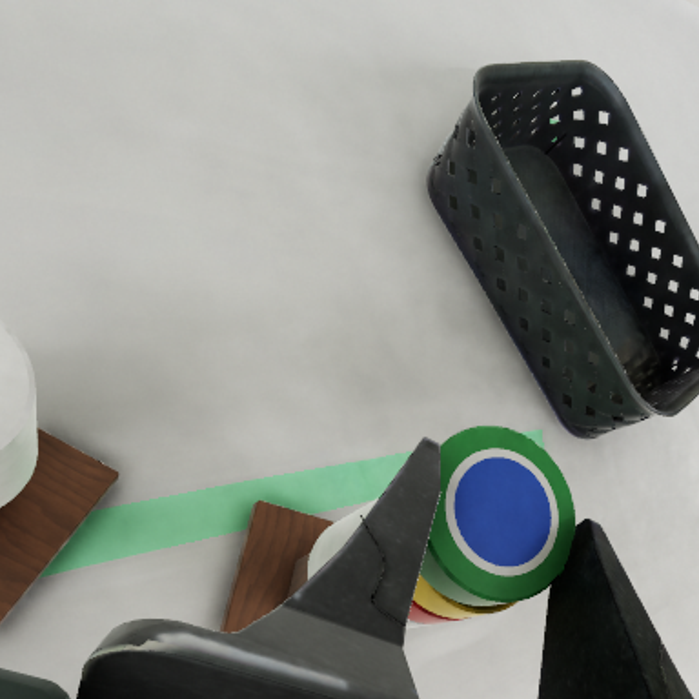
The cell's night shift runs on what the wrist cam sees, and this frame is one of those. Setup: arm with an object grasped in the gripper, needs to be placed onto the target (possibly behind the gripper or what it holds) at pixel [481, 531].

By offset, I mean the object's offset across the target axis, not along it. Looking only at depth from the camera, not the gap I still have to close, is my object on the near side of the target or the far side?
It's on the near side.

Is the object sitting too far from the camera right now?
No

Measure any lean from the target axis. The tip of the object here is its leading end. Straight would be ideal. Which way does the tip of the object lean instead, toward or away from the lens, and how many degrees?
Away from the lens, 7°

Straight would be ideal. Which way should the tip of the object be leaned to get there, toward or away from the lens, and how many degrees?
Toward the lens, 7°

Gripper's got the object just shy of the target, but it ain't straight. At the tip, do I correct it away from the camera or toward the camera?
Toward

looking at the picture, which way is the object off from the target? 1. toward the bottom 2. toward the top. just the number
2

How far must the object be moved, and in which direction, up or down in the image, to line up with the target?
3 mm down

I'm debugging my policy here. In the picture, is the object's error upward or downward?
Upward
